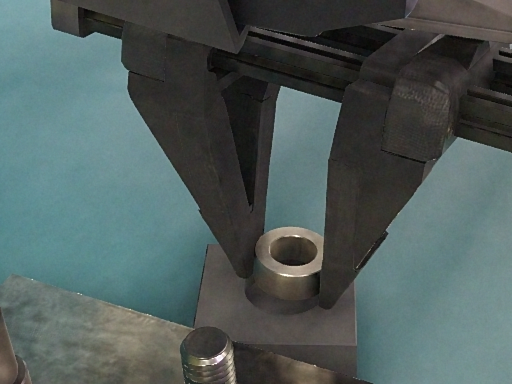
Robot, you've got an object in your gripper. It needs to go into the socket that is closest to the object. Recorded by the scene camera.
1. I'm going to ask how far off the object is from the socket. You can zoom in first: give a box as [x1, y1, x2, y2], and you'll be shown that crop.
[200, 214, 370, 384]
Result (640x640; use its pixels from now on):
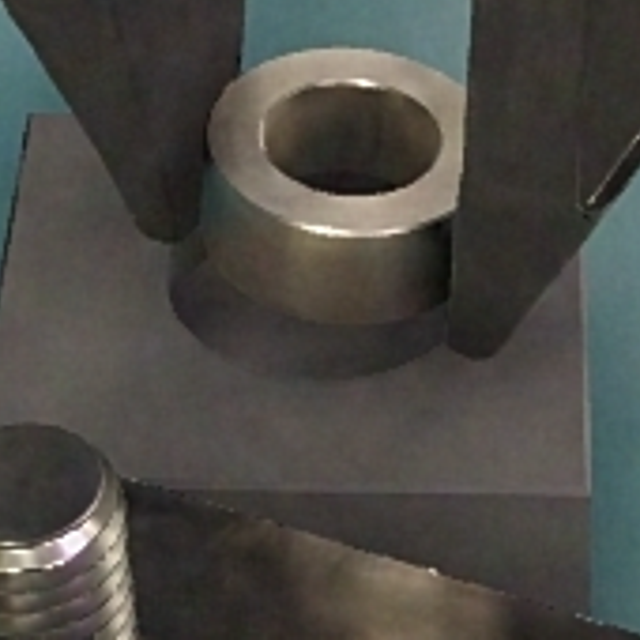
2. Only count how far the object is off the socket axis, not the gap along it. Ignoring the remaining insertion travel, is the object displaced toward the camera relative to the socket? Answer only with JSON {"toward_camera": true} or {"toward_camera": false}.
{"toward_camera": true}
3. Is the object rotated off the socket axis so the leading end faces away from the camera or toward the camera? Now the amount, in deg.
toward, 0.4°
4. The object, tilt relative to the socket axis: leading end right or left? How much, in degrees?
left, 4.8°
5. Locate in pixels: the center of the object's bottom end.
[344, 229]
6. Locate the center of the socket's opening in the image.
[324, 269]
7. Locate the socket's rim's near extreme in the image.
[328, 380]
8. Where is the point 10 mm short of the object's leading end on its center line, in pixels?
[350, 140]
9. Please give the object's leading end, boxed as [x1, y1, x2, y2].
[201, 138, 487, 326]
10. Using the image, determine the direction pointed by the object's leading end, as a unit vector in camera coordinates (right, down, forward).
[-0.03, 0.81, 0.59]
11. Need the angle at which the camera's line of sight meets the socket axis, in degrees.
47.8°
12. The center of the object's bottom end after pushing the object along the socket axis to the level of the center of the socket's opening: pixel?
[345, 277]
